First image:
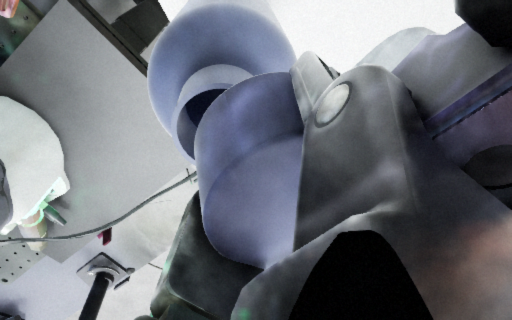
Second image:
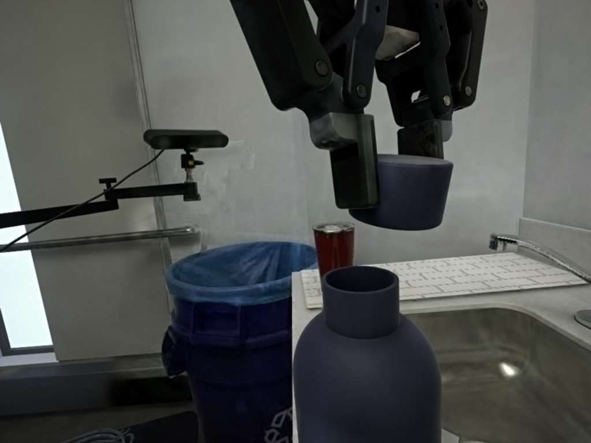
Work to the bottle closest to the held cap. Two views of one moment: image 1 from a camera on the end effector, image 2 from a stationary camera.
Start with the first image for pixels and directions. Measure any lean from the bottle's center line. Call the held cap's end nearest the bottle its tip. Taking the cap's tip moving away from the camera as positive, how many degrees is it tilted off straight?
-6°
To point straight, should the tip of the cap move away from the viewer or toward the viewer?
away
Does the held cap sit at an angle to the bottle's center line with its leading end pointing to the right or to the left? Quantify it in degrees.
left, 9 degrees
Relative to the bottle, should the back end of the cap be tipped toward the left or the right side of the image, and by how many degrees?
Toward the left side, 9 degrees
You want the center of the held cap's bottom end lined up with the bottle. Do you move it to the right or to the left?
left
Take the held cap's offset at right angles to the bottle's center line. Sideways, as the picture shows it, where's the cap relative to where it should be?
Too far right
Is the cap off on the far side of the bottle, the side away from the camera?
No
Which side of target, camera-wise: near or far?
Near.
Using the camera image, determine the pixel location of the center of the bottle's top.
[221, 131]
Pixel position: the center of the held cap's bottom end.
[270, 142]
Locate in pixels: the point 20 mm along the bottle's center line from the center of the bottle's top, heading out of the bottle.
[219, 160]
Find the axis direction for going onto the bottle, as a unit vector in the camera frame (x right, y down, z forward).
[-0.05, -0.53, 0.85]
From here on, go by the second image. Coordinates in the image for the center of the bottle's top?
[359, 278]
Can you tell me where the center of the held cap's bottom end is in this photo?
[392, 216]
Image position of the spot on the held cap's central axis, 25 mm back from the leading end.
[400, 163]
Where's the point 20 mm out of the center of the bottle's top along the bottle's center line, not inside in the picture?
[357, 237]
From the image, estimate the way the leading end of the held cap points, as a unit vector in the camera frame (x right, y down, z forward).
[-0.03, 0.95, 0.32]
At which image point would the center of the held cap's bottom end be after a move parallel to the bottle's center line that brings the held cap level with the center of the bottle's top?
[393, 272]
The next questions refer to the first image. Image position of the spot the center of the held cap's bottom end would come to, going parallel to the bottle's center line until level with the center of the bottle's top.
[263, 102]
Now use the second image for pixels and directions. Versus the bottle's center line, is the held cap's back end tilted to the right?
yes
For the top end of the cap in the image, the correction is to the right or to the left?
left
